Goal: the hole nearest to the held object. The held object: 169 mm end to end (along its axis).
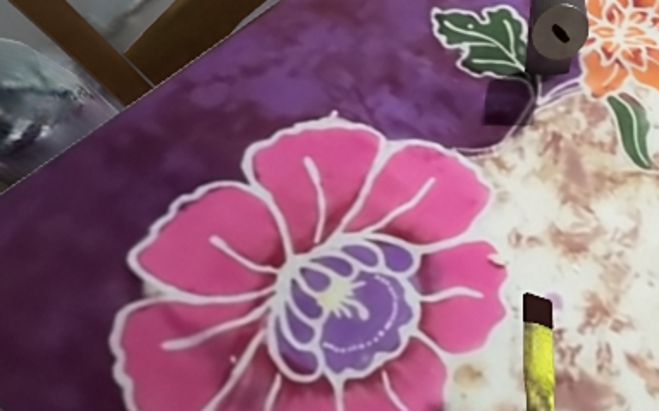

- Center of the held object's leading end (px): [537, 296]
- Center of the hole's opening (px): [560, 33]
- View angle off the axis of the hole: 31 degrees
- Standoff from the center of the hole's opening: 139 mm
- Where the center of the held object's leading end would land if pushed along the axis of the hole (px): [529, 34]
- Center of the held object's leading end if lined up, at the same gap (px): [585, 297]

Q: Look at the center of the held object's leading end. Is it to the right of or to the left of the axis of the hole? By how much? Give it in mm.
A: Left, 14 mm

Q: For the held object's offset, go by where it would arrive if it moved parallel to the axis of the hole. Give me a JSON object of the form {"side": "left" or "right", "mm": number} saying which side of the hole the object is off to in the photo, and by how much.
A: {"side": "left", "mm": 14}

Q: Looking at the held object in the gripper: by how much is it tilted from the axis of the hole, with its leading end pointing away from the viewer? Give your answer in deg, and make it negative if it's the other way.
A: 0
